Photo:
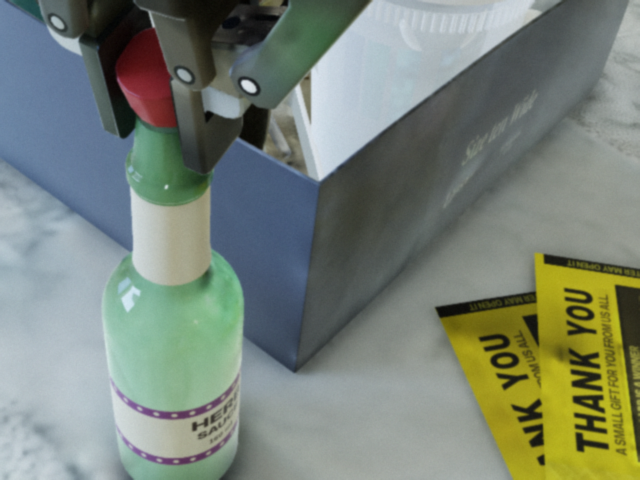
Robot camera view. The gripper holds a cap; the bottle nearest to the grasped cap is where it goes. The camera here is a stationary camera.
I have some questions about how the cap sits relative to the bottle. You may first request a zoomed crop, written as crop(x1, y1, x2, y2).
crop(90, 40, 230, 180)
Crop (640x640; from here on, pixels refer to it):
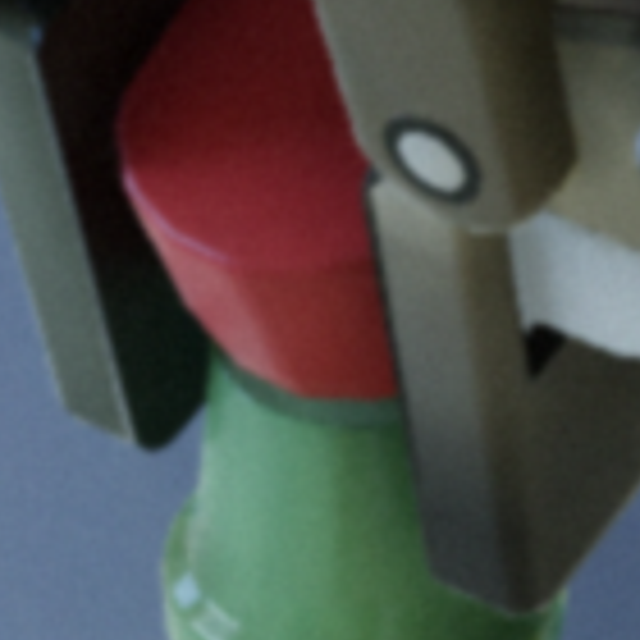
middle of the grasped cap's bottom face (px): (376, 237)
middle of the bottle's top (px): (359, 335)
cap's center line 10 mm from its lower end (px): (336, 143)
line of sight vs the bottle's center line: 51.6°
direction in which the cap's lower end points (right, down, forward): [0.09, 0.40, 0.91]
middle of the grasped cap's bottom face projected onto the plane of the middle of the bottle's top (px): (379, 318)
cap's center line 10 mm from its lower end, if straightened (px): (373, 99)

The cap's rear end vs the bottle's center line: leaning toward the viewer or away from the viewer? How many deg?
19.2° toward

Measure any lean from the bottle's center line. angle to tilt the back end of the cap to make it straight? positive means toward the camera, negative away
-19.2°

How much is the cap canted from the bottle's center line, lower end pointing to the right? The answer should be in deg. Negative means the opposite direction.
12.7

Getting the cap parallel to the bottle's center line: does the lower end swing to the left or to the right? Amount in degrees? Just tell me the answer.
12.7° left

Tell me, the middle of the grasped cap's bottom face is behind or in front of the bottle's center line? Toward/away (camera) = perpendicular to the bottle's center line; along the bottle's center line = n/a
behind

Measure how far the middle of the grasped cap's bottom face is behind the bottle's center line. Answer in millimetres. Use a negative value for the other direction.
1.6
